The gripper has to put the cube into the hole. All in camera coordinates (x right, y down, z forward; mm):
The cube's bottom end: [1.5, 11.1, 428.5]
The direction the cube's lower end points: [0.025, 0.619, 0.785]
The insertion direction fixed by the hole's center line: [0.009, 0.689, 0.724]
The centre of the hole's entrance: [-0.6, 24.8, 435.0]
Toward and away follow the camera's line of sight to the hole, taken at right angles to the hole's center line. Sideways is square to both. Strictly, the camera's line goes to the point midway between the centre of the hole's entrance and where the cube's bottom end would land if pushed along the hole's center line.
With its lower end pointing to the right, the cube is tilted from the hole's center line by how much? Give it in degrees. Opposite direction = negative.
1

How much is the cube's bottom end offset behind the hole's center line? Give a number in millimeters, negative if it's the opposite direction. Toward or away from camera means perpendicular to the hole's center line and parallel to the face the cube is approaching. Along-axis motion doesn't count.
5.5

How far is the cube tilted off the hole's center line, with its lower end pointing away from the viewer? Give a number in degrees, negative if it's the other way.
5

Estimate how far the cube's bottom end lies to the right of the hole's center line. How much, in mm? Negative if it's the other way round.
2.2
